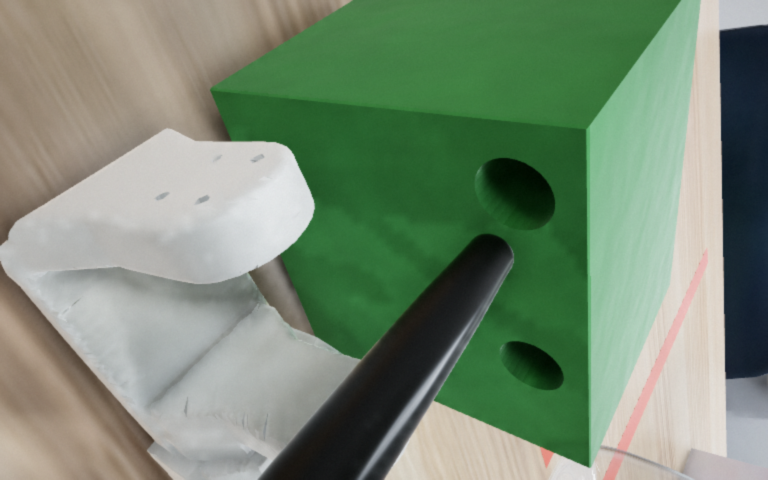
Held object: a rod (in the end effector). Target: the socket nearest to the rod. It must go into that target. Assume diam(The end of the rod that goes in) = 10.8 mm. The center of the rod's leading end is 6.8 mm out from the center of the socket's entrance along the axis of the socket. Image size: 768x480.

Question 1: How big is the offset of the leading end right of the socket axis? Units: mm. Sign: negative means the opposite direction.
2.7
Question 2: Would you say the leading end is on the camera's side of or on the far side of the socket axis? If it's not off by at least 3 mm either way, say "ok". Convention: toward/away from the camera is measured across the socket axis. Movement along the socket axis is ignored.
Far side
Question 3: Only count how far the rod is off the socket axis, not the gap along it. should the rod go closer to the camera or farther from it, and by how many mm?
closer to the camera, 3.9 mm
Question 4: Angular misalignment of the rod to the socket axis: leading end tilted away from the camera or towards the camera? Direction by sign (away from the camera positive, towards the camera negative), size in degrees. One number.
-1
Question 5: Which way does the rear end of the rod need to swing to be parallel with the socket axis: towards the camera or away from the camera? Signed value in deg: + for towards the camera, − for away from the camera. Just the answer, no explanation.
1
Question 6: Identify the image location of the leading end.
(497, 245)
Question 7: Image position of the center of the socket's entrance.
(513, 195)
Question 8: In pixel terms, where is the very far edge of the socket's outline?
(495, 219)
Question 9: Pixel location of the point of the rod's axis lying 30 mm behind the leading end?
(386, 394)
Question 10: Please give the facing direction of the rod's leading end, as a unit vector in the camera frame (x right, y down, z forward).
[0.56, -0.60, 0.56]
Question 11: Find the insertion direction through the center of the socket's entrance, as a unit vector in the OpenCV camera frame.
[0.56, -0.60, 0.57]
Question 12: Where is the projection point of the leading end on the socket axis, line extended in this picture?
(493, 220)
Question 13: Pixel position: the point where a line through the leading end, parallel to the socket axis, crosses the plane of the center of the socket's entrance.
(516, 219)
